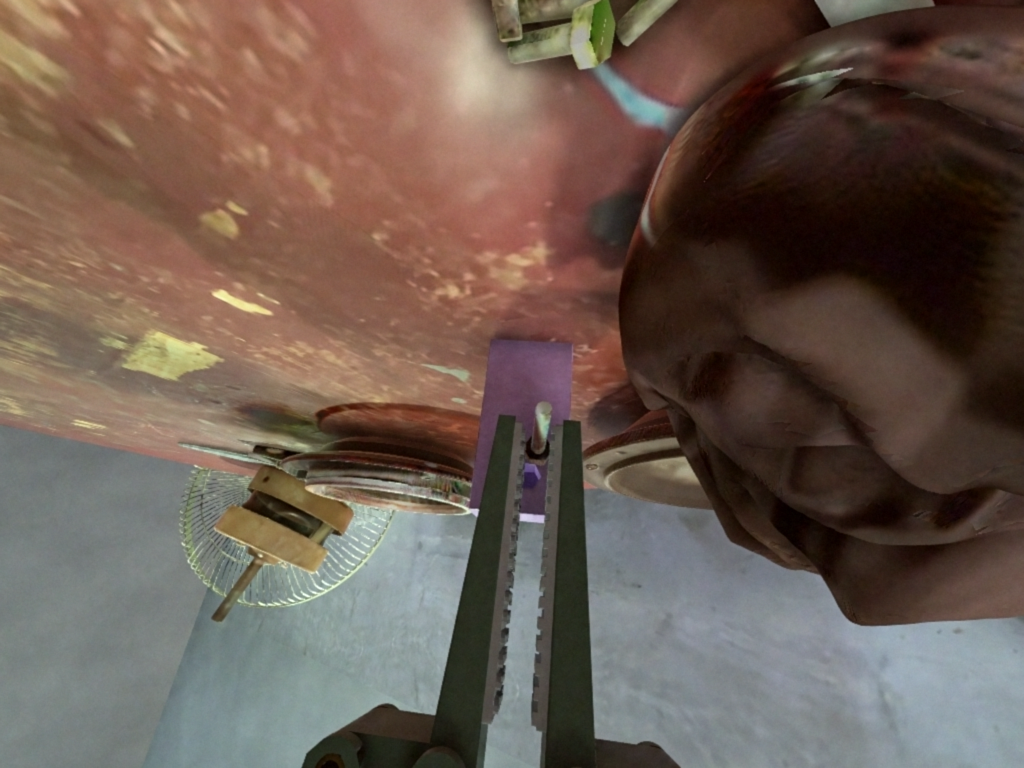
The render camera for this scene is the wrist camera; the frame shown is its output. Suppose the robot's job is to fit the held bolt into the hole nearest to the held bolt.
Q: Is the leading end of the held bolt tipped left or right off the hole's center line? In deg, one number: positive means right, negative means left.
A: -2.6
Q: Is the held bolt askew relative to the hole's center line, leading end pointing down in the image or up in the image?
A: down
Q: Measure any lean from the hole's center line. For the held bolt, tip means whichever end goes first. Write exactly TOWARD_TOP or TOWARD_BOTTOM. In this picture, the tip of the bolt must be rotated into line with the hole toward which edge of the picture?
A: TOWARD_TOP
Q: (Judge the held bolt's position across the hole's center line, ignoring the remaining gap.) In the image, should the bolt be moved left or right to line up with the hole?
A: Left
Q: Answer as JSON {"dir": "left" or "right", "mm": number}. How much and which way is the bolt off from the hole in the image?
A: {"dir": "right", "mm": 4.0}
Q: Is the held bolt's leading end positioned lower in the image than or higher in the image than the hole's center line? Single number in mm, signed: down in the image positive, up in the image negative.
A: -1.5
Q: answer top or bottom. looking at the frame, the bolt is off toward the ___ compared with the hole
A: top
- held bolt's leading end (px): [537, 453]
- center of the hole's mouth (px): [526, 475]
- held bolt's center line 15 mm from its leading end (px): [539, 429]
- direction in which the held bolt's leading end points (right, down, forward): [0.01, 0.57, 0.82]
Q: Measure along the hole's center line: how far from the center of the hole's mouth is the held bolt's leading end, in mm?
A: Unclear when looking along the axis: roughly 20 to 36 mm. A look from the side would help.
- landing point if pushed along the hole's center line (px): [537, 471]
